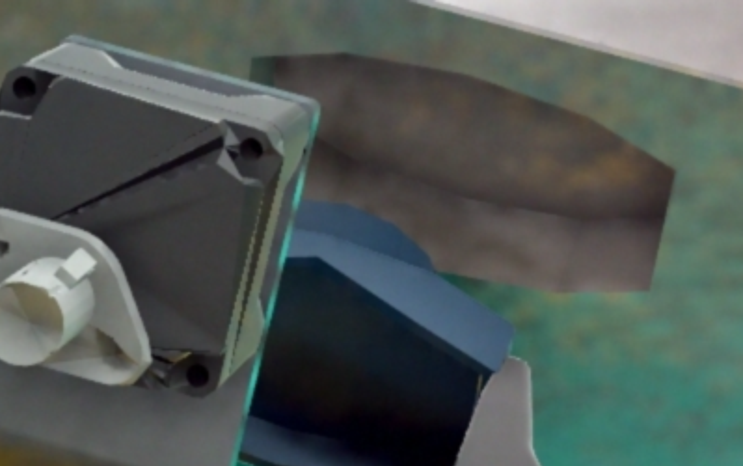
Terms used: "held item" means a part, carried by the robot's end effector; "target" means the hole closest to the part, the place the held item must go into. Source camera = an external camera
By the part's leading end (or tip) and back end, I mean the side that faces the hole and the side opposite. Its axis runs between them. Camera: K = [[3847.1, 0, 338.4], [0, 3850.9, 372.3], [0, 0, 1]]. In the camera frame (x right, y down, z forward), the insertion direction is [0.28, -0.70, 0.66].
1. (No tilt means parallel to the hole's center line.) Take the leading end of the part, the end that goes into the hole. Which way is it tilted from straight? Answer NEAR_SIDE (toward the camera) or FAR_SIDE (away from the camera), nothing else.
FAR_SIDE

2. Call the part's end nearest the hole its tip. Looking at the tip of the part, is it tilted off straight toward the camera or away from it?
Away

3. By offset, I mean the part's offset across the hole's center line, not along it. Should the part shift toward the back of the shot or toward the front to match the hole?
Toward the front

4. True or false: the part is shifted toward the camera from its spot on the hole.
False

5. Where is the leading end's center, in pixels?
(339, 271)

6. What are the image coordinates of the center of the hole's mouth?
(452, 175)

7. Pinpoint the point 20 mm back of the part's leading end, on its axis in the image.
(297, 362)

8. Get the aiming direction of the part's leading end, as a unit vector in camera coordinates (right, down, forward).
[0.26, -0.59, 0.77]

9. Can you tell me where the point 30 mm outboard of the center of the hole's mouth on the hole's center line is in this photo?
(388, 340)

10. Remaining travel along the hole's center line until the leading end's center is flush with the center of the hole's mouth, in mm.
7 mm

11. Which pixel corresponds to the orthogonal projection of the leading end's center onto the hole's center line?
(437, 213)

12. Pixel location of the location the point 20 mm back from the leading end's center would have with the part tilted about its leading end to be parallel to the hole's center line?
(294, 380)

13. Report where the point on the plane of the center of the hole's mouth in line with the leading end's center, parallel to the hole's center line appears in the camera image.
(354, 234)
